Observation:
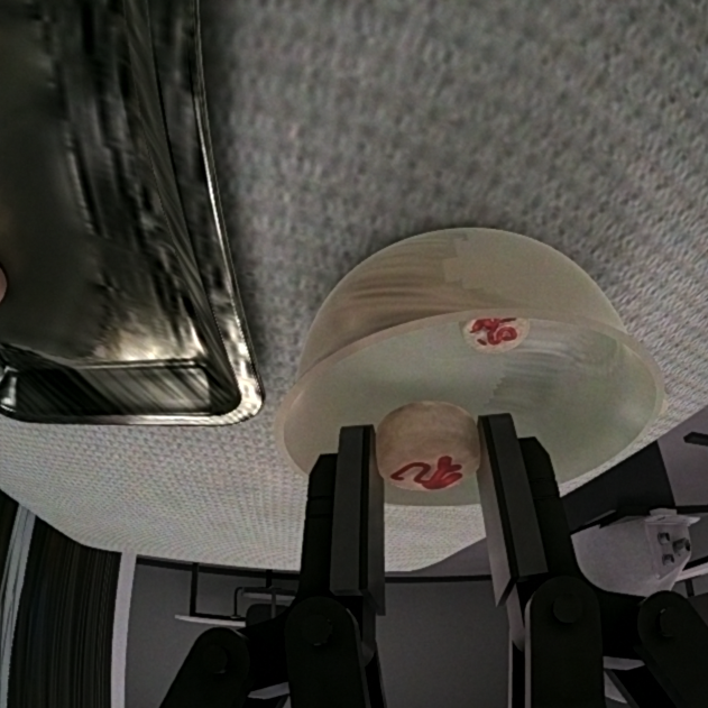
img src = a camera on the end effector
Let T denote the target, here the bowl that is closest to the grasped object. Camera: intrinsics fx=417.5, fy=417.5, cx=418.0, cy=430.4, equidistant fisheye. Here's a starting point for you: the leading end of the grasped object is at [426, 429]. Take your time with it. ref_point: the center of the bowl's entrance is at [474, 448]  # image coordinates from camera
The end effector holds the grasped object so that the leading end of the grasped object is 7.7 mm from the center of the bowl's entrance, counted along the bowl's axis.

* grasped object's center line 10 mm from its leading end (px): [429, 465]
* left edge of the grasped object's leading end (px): [377, 435]
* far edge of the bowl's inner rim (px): [474, 504]
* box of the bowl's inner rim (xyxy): [284, 319, 654, 506]
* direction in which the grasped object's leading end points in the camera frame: [-0.05, -0.81, 0.58]
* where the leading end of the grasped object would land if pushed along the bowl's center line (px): [424, 402]
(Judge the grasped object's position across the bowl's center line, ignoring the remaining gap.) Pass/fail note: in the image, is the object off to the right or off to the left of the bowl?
Off to the left
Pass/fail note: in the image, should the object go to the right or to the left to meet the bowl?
To the right
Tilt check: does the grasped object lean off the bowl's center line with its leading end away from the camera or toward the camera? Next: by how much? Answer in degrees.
away, 7°
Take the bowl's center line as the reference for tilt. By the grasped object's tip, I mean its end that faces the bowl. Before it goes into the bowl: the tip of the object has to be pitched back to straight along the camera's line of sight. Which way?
Toward the lens
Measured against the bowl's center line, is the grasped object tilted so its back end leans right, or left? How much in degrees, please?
right, 1°
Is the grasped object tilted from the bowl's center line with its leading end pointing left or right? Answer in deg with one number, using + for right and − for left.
-1
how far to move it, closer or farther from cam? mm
farther, 29.5 mm
